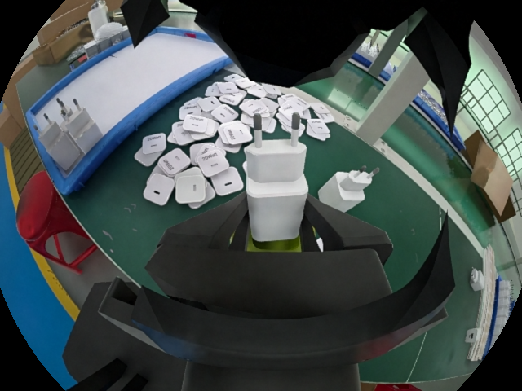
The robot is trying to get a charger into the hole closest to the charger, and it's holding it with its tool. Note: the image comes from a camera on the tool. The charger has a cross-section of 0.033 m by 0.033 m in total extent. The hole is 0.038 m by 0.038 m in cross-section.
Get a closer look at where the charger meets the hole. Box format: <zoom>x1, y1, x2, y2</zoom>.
<zoom>230, 80, 430, 280</zoom>
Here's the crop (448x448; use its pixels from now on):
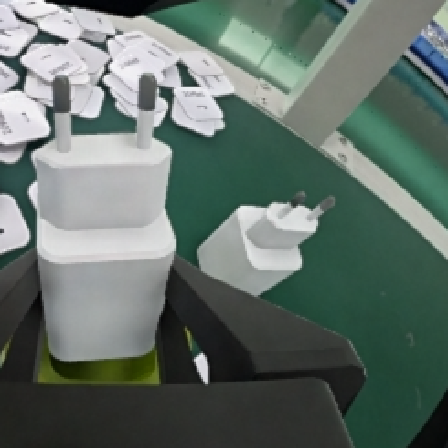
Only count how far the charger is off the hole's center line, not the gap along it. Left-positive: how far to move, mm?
-5.2 mm
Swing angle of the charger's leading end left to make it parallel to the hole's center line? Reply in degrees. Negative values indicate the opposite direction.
12.1
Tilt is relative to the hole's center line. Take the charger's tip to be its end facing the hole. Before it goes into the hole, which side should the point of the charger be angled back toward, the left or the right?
It should be angled back toward the left.
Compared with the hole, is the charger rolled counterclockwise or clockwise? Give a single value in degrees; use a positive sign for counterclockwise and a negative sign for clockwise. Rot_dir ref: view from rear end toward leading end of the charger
2.3
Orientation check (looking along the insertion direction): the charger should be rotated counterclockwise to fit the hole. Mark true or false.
False
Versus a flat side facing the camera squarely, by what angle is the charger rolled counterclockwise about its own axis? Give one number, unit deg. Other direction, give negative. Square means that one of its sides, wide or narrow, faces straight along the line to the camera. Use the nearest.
7.5
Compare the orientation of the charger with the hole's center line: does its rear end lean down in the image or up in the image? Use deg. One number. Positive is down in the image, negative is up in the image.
-19.9
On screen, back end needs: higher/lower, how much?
Lower, 19.9°
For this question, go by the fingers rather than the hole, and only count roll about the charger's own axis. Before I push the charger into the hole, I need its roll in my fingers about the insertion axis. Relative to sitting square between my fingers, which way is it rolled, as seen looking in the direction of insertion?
Counterclockwise
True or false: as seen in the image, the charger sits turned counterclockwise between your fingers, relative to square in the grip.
True
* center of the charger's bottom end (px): (98, 317)
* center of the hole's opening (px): (104, 327)
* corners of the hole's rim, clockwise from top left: (52, 273), (151, 282), (156, 381), (49, 378)
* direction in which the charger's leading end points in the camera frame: [0.03, 0.71, 0.71]
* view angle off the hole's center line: 22.2°
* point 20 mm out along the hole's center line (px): (121, 310)
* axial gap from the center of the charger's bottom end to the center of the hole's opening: 11.9 mm
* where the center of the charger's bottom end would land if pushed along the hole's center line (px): (89, 327)
